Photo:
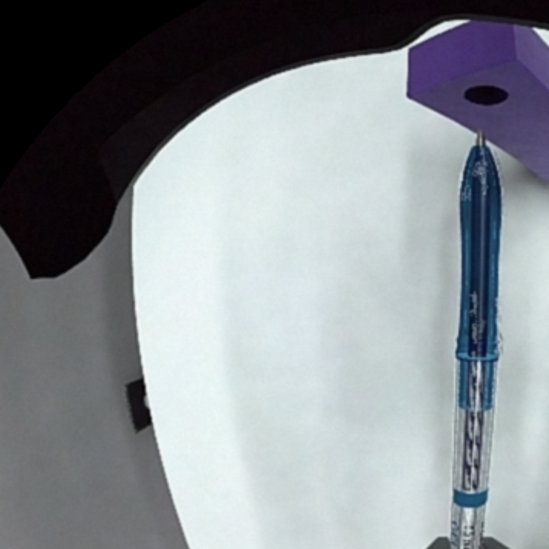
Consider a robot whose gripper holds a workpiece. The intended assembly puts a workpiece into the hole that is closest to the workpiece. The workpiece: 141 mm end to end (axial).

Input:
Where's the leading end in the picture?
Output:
(480, 128)
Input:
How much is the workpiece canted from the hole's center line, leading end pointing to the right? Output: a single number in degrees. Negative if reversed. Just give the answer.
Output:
0
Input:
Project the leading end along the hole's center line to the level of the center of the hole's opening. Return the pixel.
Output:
(479, 86)
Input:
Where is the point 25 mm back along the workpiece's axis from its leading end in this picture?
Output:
(480, 226)
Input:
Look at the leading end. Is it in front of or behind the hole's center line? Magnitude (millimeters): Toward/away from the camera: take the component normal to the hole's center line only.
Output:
in front, 4 mm
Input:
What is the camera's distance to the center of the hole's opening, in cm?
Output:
10.0 cm
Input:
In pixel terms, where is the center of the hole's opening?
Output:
(486, 95)
